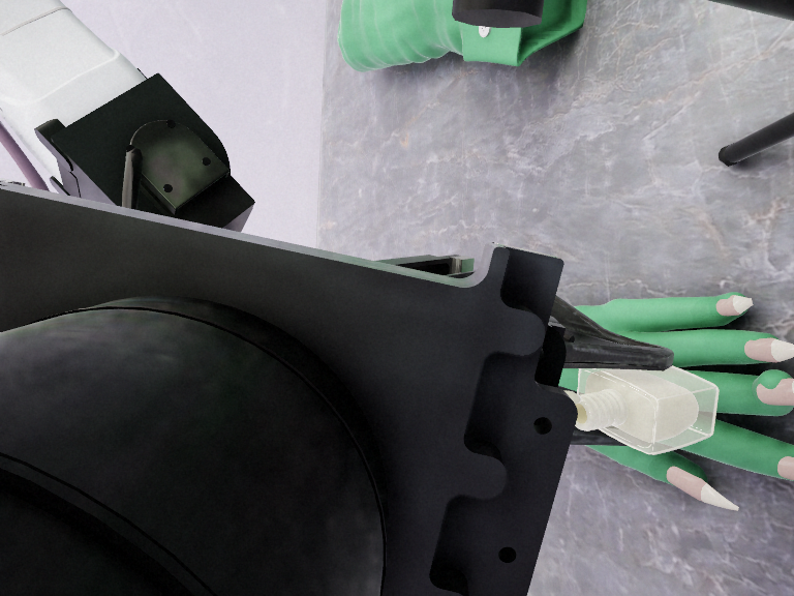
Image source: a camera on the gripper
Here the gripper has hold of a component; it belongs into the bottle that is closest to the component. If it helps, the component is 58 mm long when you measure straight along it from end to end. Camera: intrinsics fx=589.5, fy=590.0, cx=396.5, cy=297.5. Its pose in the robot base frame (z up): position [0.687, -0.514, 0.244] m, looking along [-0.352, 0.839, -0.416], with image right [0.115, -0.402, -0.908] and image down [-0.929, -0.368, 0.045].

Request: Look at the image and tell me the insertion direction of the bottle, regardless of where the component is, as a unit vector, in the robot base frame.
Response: [0.00, 0.00, -1.00]
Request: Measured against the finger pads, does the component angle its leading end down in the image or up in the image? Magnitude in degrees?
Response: Unclear from this view: probably between 20 degrees up and 13 degrees down. A closer look or another angle would help.
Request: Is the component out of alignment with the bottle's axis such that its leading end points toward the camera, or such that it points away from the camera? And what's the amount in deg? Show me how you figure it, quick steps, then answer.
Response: Leading end at x=579, y=399
10 mm back along its center line: x=552, y=395
If it were straight, that would be at x=554, y=402
The difference has a component of 0.7 px away from the camera
At about 2.05 px/mm, that's 0.7 / 2.05 = 0.3 mm
Its tail end leans asin(0.3 / 10) = 2° that way, so its leading end points toward the camera
So: toward, 2 degrees
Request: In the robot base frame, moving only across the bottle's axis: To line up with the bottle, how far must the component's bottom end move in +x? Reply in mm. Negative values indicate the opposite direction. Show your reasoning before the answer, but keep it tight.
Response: Move down in the image ≈ 4.5 mm, along [-0.80, -0.60, 0.00]
Move away from the camera ≈ 5.6 mm, along [-0.60, 0.80, 0.00]
x: 4.5 × -0.8 + 5.6 × -0.6 = -7.0 mm
So: -7.0
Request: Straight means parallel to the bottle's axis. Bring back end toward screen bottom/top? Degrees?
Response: Toward screen bottom, 13°
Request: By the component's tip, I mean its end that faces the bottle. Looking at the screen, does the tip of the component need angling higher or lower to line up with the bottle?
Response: Higher
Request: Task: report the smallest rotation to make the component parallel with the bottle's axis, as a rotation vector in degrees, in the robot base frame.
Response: [10, -9, 0]
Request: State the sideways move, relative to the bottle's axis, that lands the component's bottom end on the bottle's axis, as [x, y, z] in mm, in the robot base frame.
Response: [-6.9, 1.7, 0.0]
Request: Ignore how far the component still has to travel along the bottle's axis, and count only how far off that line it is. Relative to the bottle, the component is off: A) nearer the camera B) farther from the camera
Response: A
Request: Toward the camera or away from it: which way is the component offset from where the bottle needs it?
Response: Toward
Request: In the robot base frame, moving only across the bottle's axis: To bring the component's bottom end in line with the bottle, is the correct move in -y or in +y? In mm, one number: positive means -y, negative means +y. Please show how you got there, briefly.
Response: Move down in the image ≈ 4.5 mm, along [-0.80, -0.60, 0.00]
Move away from the camera ≈ 5.6 mm, along [-0.60, 0.80, 0.00]
y: 4.5 × -0.6 + 5.6 × 0.8 = 1.8 mm
So: -1.8
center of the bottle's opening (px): x=579, y=413
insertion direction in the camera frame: [0.91, -0.05, 0.42]
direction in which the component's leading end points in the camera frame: [0.93, 0.17, 0.32]
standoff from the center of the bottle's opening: 3.4 mm
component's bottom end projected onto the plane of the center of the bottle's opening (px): x=587, y=397
